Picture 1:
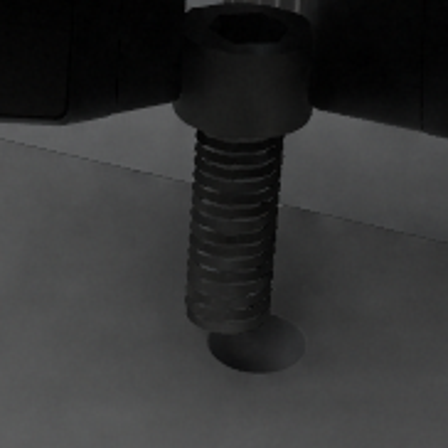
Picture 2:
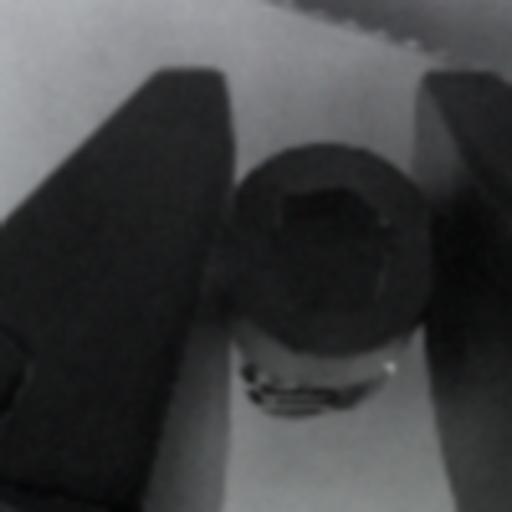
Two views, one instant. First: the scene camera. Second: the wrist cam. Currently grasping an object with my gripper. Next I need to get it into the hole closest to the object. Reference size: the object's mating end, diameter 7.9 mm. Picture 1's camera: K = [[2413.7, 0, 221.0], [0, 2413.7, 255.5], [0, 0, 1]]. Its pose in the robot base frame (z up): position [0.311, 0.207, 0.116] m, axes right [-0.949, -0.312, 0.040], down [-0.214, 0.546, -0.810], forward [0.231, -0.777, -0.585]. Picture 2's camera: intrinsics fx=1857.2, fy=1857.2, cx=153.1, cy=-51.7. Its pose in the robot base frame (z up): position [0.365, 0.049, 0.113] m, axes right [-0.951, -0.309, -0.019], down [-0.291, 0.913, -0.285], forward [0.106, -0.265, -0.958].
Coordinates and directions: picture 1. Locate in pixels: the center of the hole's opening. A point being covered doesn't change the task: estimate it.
[257, 341]
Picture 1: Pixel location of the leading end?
[226, 312]
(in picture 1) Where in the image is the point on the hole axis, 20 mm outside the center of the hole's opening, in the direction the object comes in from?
[268, 163]
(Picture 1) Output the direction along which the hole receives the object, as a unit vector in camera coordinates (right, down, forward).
[-0.04, 0.81, 0.58]
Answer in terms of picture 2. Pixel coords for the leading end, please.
[293, 362]
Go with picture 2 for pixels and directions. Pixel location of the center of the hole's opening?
[331, 342]
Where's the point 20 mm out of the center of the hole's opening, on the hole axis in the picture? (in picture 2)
[355, 316]
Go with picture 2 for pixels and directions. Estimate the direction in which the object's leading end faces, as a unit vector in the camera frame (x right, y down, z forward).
[0.00, 0.43, 0.90]
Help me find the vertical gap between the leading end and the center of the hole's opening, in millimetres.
4.5
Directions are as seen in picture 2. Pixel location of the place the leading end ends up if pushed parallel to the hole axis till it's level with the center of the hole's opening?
[289, 367]
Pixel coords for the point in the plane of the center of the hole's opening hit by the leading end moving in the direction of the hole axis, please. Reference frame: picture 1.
[224, 351]
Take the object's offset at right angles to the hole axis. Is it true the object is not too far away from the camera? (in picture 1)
Yes
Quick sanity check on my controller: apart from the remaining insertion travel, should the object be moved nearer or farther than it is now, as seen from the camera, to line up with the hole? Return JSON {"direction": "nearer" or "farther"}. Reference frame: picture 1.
{"direction": "farther"}
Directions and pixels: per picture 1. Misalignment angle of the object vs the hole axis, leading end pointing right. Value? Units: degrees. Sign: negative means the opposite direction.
-1.0
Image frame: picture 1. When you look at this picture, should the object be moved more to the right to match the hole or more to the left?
right
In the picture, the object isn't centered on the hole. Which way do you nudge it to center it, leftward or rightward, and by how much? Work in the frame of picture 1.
Rightward, 3.0 mm
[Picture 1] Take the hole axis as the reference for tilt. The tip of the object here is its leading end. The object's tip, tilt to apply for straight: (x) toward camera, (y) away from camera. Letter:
y
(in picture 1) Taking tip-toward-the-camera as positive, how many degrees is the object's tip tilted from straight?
8.7 degrees
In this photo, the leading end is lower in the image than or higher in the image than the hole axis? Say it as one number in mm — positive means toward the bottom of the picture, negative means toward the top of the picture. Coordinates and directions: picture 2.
1.7
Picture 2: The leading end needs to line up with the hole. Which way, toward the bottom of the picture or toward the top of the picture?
Up
